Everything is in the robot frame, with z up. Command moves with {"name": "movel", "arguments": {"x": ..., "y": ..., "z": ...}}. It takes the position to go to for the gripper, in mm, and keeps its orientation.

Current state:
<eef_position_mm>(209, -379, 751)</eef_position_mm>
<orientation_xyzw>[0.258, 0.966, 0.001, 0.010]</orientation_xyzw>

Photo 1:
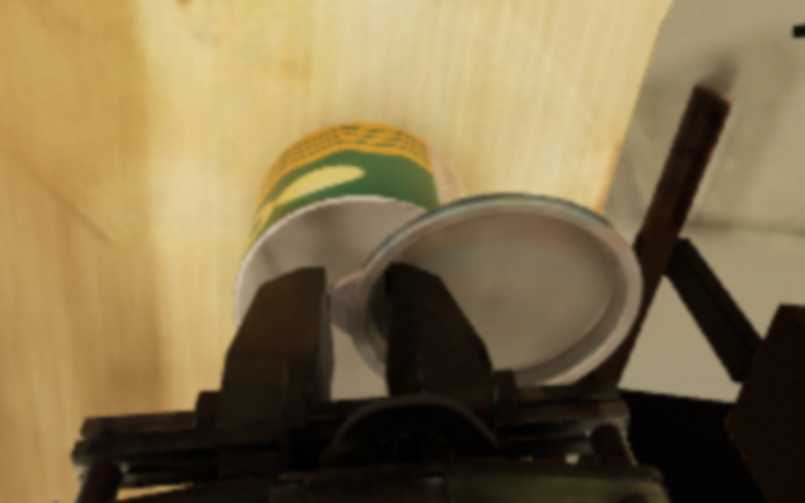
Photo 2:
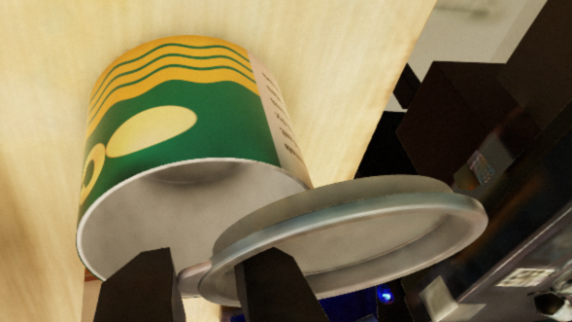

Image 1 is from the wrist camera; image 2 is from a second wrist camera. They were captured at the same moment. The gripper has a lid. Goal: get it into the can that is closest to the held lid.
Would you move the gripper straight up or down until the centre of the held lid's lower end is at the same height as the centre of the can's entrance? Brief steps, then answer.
Now at (209, -379, 751)
Move by (0, 0, -11)
x: 209 + 0 = 209
y: -379 + 0 = -379
z: 751 - 11 = 740
Answer: {"name": "movel", "arguments": {"x": 209, "y": -379, "z": 740}}
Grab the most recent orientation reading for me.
[0.258, 0.966, 0.001, 0.010]
